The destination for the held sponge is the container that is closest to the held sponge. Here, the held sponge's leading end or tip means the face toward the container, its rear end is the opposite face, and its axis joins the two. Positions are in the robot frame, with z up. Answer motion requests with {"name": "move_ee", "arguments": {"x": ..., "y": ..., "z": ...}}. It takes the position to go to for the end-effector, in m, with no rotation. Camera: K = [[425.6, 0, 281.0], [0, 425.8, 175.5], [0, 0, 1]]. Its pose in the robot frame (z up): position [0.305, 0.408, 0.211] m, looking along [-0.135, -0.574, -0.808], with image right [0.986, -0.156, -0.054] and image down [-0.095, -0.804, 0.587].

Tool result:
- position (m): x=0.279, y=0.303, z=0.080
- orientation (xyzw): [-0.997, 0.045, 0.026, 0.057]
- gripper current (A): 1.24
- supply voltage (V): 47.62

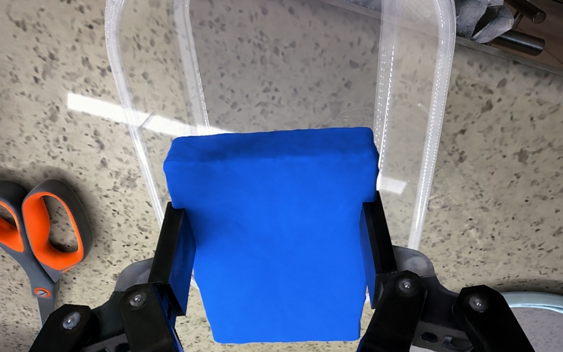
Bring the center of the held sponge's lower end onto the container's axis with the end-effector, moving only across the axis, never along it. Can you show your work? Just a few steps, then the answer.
Now at x=0.279, y=0.303, z=0.080
Move by x=0.005, y=0.025, z=0.000
x: 0.279 + 0.005 = 0.284
y: 0.303 + 0.025 = 0.328
z: 0.080 + 0.000 = 0.080
=> {"name": "move_ee", "arguments": {"x": 0.284, "y": 0.328, "z": 0.080}}
